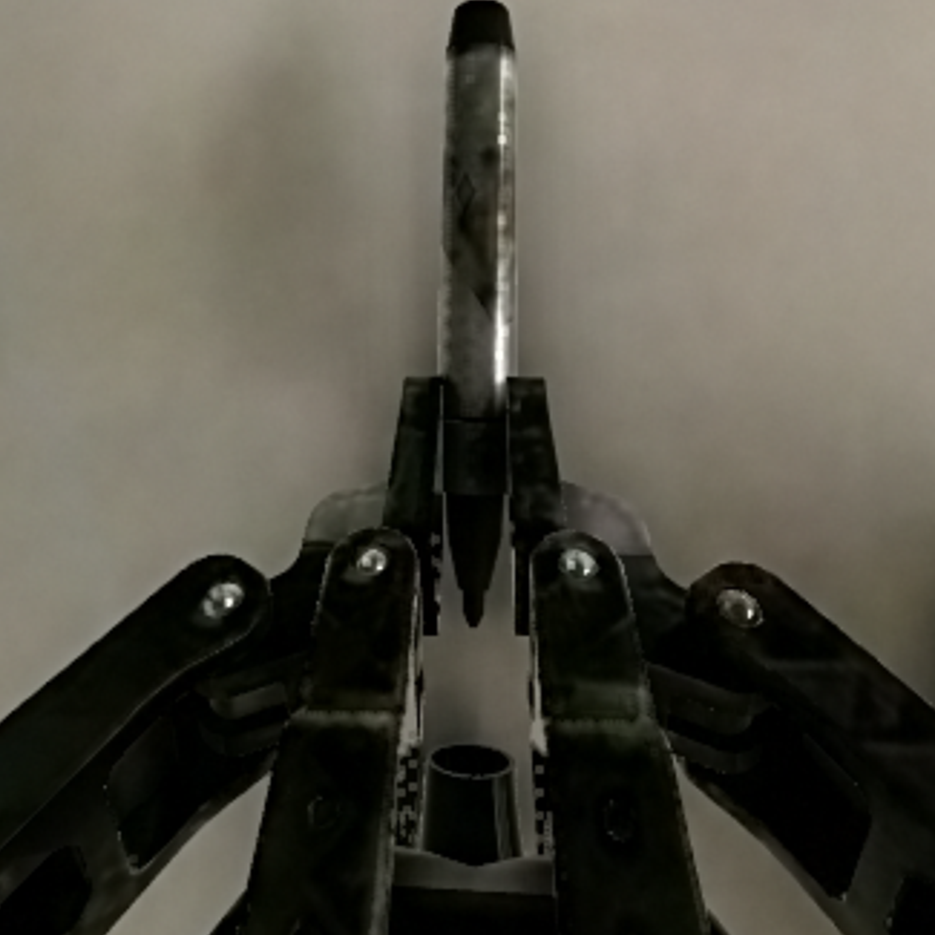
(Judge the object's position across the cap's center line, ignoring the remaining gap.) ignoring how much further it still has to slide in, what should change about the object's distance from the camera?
make it farther
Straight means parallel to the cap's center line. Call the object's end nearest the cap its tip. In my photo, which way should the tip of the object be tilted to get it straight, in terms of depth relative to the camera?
Toward the camera
